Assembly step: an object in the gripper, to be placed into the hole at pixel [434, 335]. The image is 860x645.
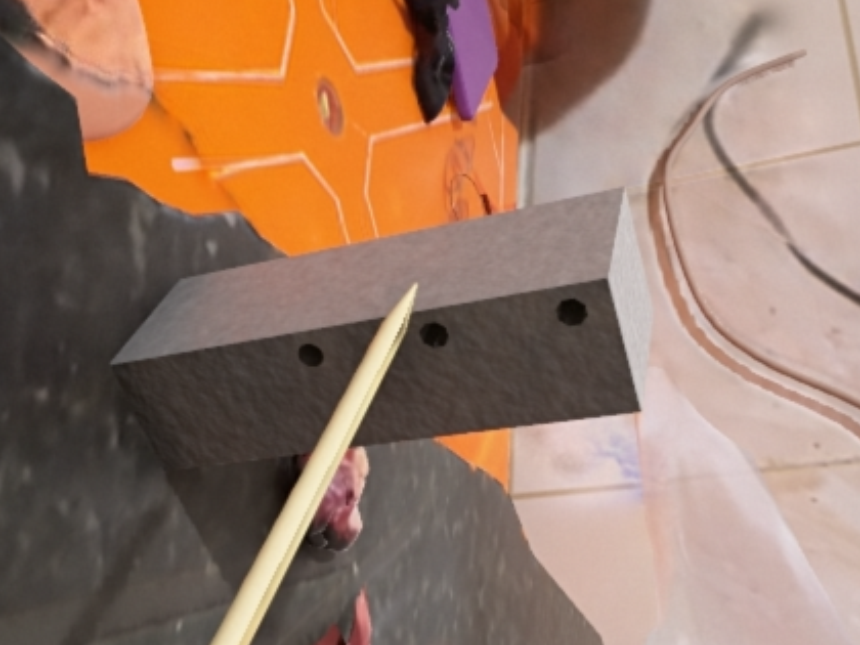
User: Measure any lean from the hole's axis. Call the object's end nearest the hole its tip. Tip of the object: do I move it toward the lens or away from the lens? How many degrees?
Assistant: Away from the lens, 5°

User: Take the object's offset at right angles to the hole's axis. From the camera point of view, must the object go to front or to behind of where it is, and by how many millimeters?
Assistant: To behind, 10 mm

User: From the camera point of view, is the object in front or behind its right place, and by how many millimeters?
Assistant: In front, 10 mm

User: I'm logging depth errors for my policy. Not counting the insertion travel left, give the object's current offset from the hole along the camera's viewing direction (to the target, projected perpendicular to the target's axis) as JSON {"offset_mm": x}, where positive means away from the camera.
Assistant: {"offset_mm": -10}

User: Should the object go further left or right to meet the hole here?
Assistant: right

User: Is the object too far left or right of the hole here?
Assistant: left
